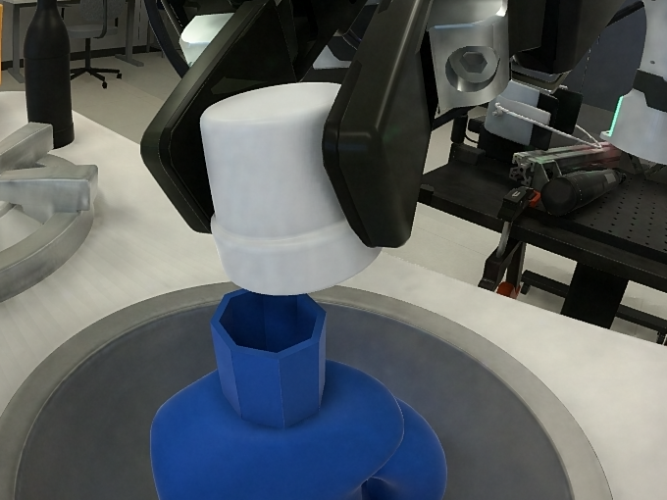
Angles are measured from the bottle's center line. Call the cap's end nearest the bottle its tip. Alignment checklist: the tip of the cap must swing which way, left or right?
left
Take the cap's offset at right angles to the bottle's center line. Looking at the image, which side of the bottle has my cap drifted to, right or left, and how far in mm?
Right, 6 mm
